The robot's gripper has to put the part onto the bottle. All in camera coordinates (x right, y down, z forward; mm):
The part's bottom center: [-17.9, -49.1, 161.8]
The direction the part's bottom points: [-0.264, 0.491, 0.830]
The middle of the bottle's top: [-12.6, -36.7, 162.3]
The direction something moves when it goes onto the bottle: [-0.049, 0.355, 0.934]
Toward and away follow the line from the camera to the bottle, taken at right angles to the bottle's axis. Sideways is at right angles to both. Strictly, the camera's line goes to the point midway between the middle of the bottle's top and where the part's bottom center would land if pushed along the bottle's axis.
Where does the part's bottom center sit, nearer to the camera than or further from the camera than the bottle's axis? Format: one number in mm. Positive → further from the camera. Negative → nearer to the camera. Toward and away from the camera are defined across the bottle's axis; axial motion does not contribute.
12
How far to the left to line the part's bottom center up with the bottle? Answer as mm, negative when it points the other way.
-4
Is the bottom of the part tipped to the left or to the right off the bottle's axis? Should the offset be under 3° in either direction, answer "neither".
left
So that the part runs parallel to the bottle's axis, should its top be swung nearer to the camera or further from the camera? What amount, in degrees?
nearer, 9°
